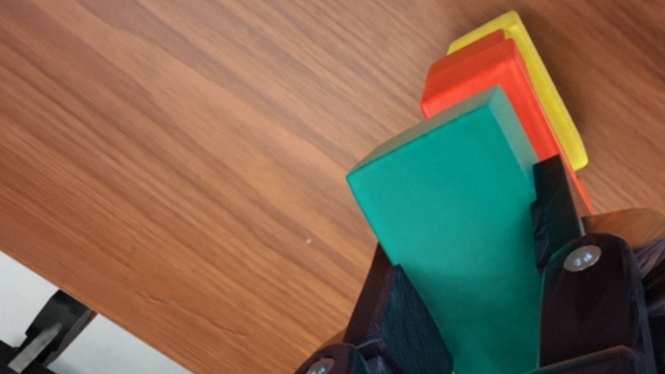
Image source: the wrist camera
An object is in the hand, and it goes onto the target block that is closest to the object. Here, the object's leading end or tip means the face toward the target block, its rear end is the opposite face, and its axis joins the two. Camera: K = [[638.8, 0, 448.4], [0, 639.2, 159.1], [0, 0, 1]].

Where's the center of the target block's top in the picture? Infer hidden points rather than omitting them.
x=512, y=175

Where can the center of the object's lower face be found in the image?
x=503, y=231

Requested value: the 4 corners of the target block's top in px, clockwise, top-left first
x=414, y=104, x=515, y=56, x=604, y=241, x=509, y=278

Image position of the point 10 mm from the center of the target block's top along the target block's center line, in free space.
x=513, y=190

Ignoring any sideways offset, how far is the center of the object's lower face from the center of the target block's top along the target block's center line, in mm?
38 mm

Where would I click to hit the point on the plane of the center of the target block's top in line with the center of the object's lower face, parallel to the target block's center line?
x=501, y=164

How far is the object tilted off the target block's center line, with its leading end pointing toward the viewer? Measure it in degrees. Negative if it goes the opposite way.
-8

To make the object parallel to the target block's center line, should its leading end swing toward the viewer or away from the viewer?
Toward

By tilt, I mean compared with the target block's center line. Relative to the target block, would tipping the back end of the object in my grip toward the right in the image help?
Yes

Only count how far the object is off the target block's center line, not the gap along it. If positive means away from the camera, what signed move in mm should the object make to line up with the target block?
+3 mm

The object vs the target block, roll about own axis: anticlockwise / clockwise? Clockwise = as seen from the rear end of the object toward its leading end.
Anticlockwise

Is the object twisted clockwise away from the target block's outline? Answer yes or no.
No
